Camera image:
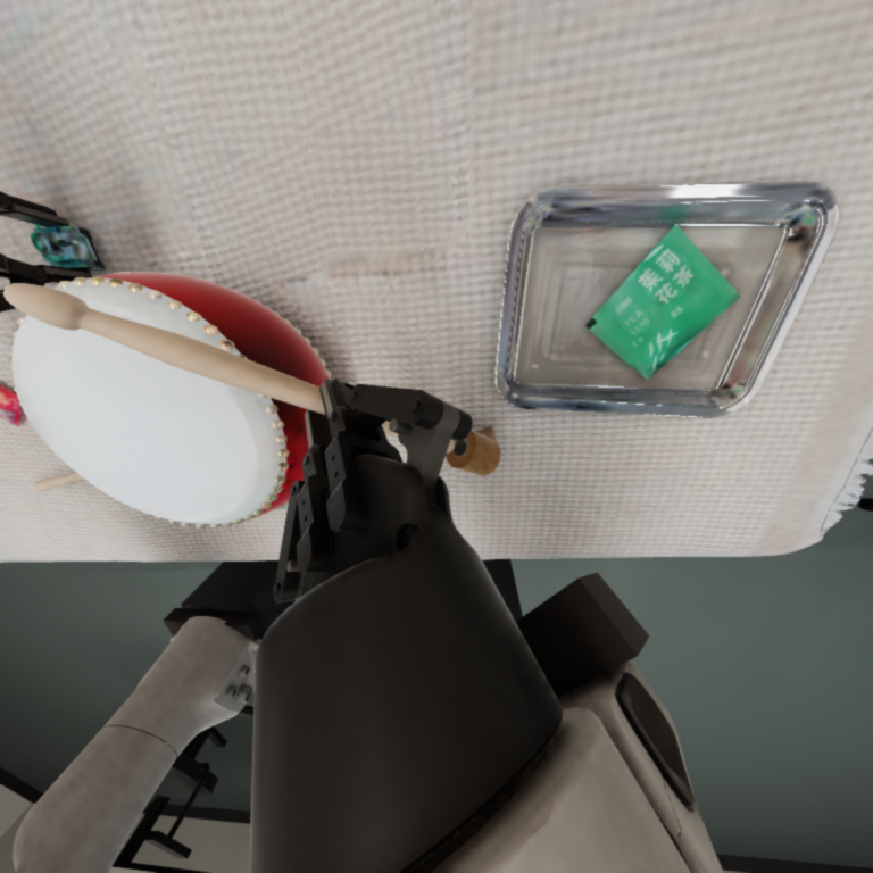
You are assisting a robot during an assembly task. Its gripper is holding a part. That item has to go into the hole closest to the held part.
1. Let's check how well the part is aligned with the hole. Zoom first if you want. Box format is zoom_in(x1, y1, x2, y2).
zoom_in(400, 390, 520, 510)
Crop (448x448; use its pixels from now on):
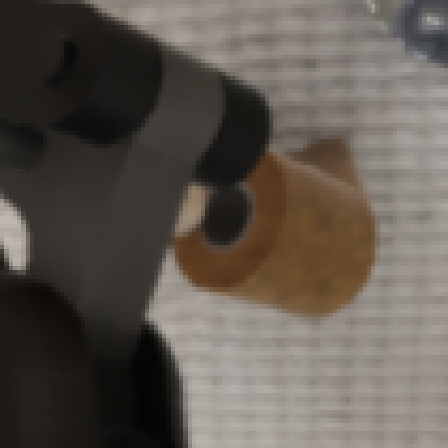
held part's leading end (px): [186, 207]
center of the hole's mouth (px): [225, 214]
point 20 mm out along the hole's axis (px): [173, 195]
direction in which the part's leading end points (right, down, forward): [0.69, 0.25, 0.68]
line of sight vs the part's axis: 44°
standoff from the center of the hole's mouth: 15.9 mm
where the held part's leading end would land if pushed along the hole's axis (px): [227, 222]
